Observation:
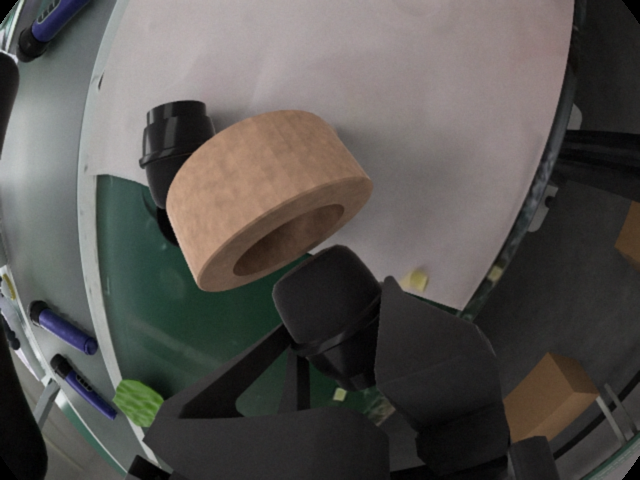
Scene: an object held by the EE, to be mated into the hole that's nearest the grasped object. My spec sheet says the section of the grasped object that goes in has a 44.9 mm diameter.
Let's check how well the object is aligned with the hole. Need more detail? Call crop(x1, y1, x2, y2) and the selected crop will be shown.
crop(100, 150, 400, 450)
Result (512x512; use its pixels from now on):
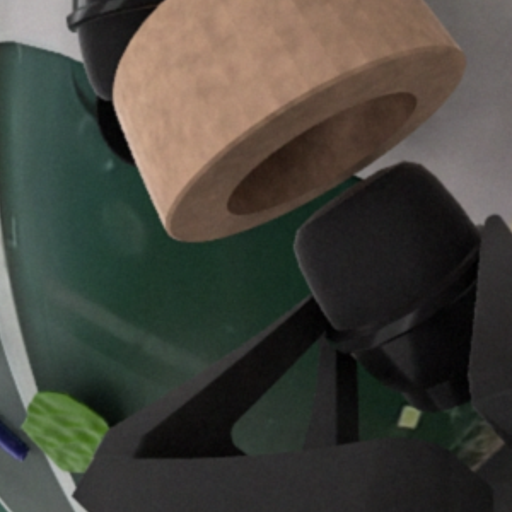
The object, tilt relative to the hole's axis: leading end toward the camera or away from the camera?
Toward
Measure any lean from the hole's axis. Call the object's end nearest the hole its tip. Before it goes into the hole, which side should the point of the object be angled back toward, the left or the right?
It should be angled back toward the right.
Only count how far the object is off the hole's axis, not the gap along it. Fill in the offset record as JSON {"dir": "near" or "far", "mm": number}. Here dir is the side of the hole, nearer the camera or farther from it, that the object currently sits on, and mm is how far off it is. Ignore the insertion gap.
{"dir": "far", "mm": 13.1}
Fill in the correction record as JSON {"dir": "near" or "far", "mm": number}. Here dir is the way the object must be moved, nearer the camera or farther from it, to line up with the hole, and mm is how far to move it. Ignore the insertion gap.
{"dir": "near", "mm": 13.1}
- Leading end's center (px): [346, 189]
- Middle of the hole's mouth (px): [324, 158]
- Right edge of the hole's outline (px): [416, 103]
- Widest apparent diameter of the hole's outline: 220 px
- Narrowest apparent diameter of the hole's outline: 55 px
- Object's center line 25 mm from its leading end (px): [399, 269]
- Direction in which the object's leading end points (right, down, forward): [-0.55, -0.83, 0.04]
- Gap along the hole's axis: 6.7 mm
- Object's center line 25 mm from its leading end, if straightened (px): [397, 272]
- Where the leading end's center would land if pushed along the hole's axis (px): [333, 167]
